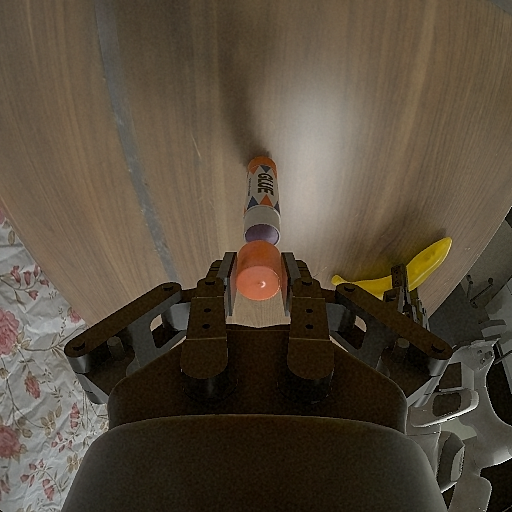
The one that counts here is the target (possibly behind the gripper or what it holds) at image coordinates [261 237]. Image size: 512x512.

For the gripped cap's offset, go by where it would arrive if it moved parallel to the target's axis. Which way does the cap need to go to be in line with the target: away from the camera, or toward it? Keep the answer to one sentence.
It needs to go toward the camera.
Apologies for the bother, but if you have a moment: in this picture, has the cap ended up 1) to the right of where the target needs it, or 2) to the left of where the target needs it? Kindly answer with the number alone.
2
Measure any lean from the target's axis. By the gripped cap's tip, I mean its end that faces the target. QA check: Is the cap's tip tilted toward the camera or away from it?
The tip is tilted 13° away from the camera.
